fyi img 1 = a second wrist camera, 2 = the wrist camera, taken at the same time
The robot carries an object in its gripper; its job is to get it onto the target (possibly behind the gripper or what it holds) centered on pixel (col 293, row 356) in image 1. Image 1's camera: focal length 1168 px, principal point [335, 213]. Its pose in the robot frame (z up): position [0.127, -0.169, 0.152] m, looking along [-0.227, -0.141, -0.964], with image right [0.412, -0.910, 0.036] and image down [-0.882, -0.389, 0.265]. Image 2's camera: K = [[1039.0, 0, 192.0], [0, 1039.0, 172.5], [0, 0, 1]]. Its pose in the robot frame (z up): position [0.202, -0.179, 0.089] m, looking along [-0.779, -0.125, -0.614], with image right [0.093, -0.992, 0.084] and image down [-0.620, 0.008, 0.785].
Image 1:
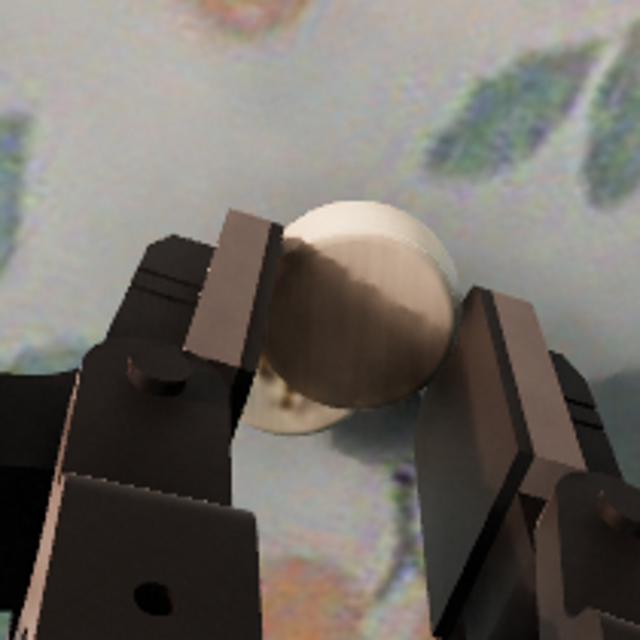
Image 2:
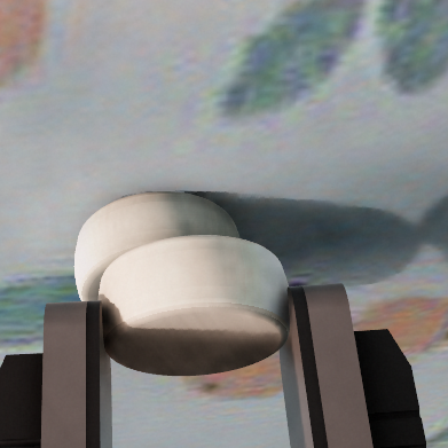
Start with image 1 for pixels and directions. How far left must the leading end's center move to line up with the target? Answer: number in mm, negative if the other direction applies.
8.7

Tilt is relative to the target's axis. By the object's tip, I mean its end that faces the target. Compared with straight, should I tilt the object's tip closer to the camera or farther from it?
Farther from the camera.

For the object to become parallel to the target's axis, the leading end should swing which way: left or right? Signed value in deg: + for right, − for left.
-3

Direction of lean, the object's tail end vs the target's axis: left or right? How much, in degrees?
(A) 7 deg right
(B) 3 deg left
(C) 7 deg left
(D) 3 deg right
B

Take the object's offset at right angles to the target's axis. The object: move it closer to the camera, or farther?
Farther

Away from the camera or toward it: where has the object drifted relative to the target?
Toward it
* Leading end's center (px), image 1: [357, 287]
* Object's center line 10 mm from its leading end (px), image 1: [357, 325]
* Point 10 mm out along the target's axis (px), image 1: [294, 387]
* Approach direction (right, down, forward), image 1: [-0.04, -0.26, 0.96]
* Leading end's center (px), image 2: [191, 273]
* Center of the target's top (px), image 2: [161, 293]
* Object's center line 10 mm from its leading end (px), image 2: [197, 345]
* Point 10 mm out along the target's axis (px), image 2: [166, 355]
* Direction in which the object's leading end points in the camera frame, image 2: [-0.07, -0.86, 0.51]
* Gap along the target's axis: 5.3 mm
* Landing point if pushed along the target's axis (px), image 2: [188, 240]
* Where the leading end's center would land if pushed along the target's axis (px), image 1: [355, 274]

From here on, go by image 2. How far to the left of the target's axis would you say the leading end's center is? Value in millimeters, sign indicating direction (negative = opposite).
-4.3

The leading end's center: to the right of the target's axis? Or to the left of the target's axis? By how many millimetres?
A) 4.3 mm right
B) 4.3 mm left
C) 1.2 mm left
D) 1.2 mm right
A
